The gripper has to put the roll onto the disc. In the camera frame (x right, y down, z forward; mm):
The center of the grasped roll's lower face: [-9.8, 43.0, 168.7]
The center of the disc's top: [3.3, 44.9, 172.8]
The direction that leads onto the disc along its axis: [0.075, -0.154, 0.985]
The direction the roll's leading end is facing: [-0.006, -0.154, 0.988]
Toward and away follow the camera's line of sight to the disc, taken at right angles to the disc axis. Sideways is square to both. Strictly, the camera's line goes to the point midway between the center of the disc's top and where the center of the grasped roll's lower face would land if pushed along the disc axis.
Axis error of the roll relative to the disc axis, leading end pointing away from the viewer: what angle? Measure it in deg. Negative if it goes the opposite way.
1
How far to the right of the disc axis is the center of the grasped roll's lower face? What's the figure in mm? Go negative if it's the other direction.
-13.0
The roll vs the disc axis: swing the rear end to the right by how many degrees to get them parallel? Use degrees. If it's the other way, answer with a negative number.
-4
